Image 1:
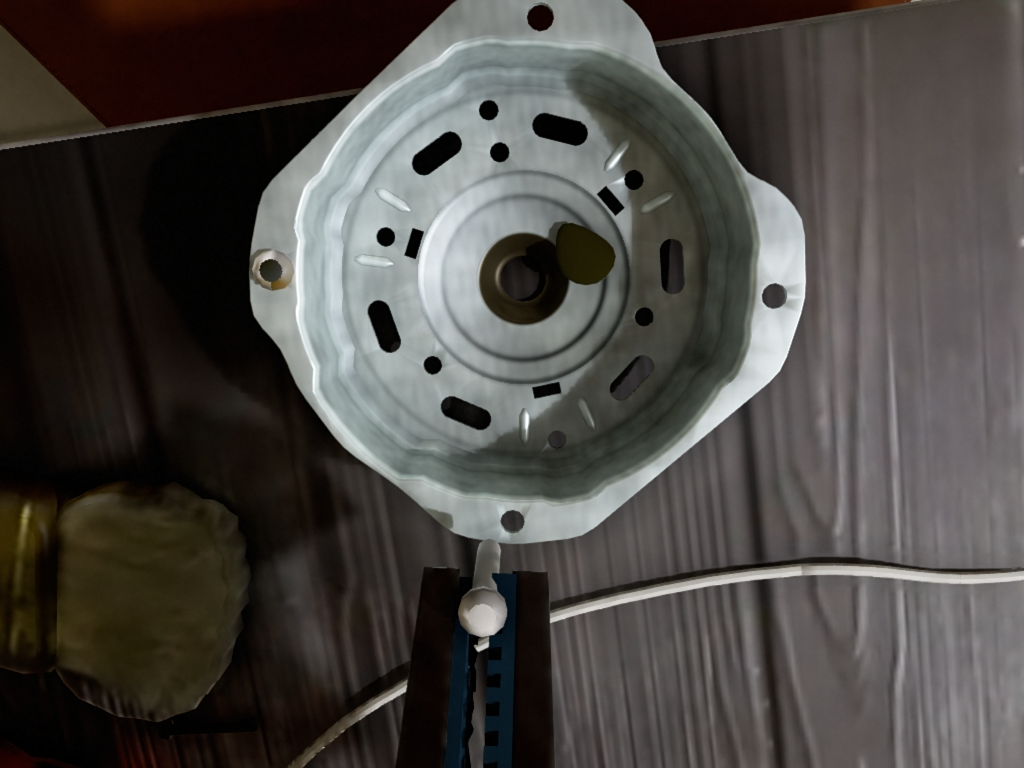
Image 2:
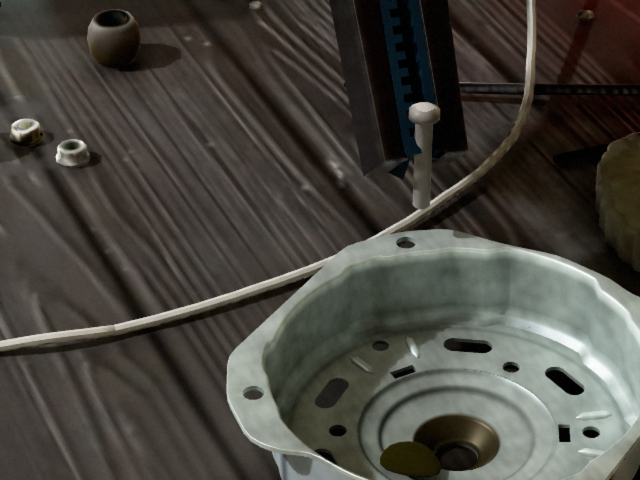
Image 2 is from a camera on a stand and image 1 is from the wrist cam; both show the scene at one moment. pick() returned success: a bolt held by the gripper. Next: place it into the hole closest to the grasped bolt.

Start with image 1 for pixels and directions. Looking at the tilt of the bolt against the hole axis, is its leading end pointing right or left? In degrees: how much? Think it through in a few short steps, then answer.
Leading end at (489, 548)
20 mm back along its center line: (484, 595)
If it were straight, that would be at (485, 596)
The difference has a component of 1.4 px left
At about 6.33 px/mm, that's 1.4 / 6.33 = 0.2 mm
Its tail end leans asin(0.2 / 20) = 1° that way, so its leading end points right
Answer: Right, 1°
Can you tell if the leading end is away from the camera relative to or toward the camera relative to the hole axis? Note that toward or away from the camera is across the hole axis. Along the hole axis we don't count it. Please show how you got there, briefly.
Image 1: leading end at (489, 548), hole at (512, 521)
Image 2: leading end at (421, 206), hole at (406, 242)
Let g be the gap along the axis, d the offset away from image 1's camera, and s the offset to the right in image 1
s ≈ -4.2 mm
In image 1 it looks 4.8 mm out along the axis: 0.34 g + 0.94 d + 0.04 s = 4.8
In image 2 it looks 8.6 mm out along the axis: 0.81 g + 0.56 d - 0.16 s = 8.6
Solving: g = 8.2 mm, d = 2.3 mm
Answer: Away
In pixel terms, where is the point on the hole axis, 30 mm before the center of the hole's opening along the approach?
(512, 587)
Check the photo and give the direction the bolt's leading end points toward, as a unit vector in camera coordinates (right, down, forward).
[0.01, -0.16, 0.99]
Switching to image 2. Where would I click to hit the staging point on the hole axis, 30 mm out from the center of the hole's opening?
(407, 135)
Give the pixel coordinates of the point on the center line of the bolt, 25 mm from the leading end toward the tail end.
(424, 116)
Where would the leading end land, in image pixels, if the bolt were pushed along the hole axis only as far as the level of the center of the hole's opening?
(420, 234)
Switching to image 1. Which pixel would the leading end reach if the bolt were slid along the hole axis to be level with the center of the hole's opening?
(490, 532)
